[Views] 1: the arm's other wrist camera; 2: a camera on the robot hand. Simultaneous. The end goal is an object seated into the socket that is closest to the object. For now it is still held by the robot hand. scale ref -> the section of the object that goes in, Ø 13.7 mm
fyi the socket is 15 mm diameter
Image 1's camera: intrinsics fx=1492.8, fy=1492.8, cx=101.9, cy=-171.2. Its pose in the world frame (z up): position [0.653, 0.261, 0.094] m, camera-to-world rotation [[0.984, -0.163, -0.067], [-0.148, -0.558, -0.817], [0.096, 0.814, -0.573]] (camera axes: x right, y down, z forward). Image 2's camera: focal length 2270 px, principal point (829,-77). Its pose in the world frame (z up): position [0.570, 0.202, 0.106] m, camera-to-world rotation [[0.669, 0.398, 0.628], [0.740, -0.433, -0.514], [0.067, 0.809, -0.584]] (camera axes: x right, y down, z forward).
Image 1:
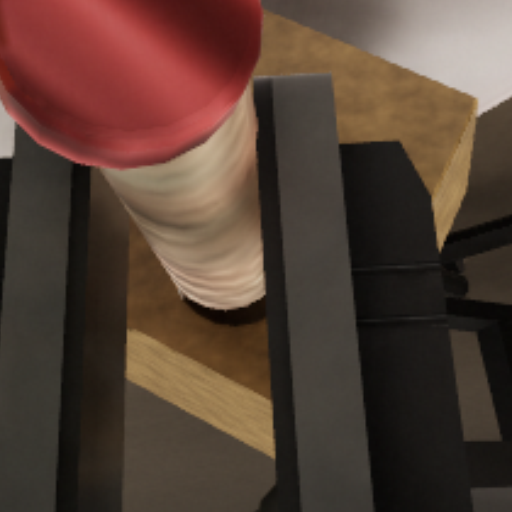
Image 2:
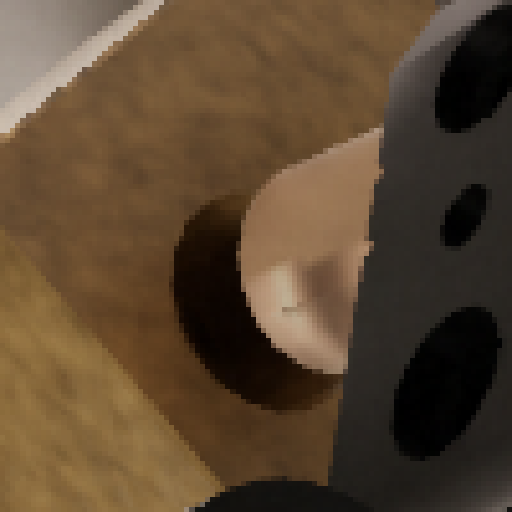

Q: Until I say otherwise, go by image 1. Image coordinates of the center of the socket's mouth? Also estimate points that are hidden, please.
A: (234,260)
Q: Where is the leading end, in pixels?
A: (225,248)
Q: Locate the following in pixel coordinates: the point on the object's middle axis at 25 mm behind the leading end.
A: (205,200)
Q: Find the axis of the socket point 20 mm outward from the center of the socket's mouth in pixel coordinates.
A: (220,200)
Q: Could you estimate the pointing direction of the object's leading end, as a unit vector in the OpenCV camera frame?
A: [0.15, 0.44, 0.89]
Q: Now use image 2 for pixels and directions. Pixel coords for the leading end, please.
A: (324,269)
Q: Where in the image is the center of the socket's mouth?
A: (270,299)
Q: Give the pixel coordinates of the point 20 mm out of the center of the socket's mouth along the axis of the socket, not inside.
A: (472,185)
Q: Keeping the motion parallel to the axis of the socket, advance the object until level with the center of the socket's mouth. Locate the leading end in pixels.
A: (261,305)
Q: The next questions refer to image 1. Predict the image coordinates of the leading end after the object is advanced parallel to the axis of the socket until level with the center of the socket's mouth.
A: (229,266)
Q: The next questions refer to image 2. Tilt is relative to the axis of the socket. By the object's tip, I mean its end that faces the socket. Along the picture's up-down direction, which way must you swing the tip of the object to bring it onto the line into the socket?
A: Downward
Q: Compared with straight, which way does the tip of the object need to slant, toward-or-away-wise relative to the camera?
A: Toward the camera
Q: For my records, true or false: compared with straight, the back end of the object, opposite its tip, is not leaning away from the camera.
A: True
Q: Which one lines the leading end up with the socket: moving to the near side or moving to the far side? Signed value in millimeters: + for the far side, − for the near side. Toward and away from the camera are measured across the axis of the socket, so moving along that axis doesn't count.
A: +0.9
